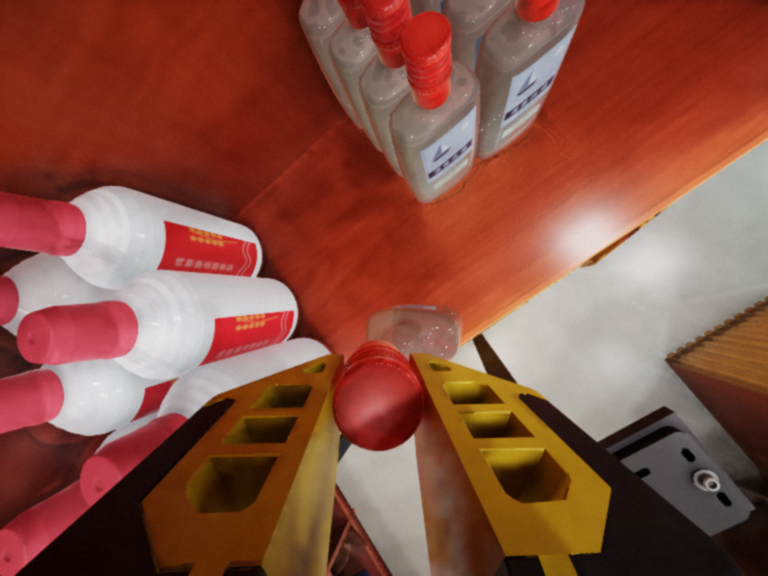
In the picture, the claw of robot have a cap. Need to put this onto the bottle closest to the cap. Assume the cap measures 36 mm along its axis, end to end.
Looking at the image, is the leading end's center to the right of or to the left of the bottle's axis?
Left
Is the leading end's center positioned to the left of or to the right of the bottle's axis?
Left
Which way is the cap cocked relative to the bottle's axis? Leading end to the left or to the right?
Left
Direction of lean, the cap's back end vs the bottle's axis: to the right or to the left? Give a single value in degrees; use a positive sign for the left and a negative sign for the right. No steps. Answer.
-15.6
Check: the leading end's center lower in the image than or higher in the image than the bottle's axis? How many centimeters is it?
Lower, 0.19 cm
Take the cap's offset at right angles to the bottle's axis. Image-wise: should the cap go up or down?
Up
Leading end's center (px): (376, 368)
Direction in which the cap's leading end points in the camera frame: [-0.03, 0.03, 1.00]
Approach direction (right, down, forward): [0.24, 0.02, 0.97]
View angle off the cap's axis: 13.9 degrees
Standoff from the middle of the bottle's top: 3.09 cm
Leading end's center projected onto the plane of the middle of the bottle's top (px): (393, 351)
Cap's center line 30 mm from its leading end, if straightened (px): (347, 396)
